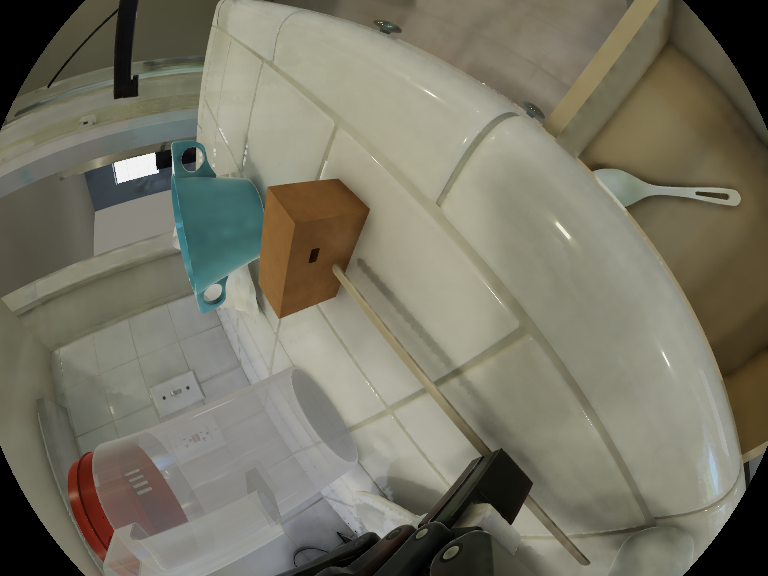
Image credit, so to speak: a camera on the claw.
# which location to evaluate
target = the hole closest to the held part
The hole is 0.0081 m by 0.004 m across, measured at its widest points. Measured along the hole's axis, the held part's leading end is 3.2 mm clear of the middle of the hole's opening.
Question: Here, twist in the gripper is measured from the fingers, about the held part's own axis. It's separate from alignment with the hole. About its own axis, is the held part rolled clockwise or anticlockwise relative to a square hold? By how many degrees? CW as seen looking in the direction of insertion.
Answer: Hard to tell from this view: probably between 3 degrees anticlockwise and 35 degrees anticlockwise. A closer look or another angle would help.
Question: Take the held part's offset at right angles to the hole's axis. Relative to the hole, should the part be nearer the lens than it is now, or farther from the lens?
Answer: Nearer
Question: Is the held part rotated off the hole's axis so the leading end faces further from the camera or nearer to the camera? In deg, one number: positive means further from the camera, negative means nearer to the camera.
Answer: 1
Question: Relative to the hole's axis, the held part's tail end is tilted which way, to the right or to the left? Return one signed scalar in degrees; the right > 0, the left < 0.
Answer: 0
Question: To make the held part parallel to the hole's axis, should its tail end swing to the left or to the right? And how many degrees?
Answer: 0 degrees
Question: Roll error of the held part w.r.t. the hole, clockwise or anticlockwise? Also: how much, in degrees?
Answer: Can't tell exactly from this view: probably between 4 degrees clockwise and 28 degrees anticlockwise. I'd look again from closer, or from another side.
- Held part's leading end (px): [333, 266]
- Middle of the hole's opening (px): [314, 255]
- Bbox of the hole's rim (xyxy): [308, 248, 319, 263]
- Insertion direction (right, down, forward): [-0.61, -0.71, 0.35]
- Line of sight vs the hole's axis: 56 degrees
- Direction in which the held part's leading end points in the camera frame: [-0.60, -0.71, 0.36]
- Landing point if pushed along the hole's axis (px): [329, 261]
